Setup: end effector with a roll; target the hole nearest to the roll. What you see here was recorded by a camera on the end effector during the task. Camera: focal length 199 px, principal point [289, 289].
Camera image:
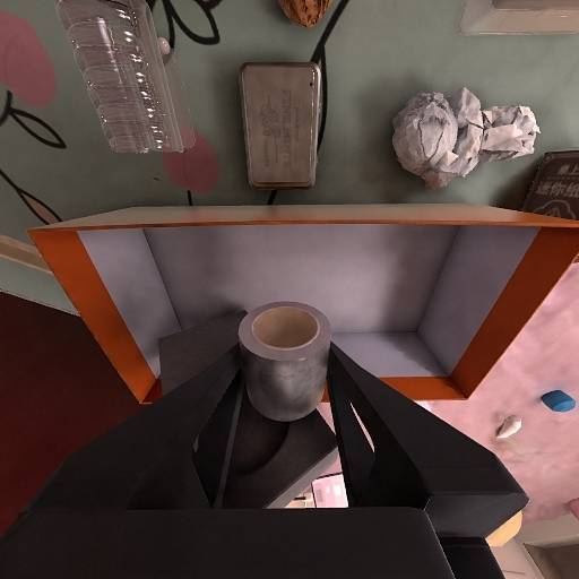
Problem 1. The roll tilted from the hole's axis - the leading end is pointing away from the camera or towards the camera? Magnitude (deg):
Towards, 3°
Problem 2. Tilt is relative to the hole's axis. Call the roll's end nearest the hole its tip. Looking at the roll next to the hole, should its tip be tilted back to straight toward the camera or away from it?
Its tip should be tilted back away from the camera.
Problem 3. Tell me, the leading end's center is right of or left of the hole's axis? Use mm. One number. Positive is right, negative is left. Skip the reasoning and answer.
+25.5
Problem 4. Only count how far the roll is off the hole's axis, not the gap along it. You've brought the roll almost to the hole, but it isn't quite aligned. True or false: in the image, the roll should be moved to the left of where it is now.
True
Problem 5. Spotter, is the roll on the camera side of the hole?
No
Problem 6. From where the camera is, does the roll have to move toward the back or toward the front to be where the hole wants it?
front
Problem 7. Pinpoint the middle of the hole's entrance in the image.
[243, 413]
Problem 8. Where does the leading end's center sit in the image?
[285, 381]
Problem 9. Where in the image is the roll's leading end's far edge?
[279, 353]
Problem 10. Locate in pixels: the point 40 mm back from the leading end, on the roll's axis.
[285, 329]
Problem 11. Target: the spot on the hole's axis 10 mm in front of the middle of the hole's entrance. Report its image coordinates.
[241, 403]
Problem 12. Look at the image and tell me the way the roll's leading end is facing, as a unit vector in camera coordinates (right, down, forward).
[0.00, 0.88, 0.47]
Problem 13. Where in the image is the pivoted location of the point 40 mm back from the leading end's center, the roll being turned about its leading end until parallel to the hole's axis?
[285, 332]
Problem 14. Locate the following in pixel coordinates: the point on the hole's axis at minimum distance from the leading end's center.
[242, 409]
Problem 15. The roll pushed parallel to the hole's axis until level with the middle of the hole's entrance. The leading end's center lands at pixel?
[285, 386]
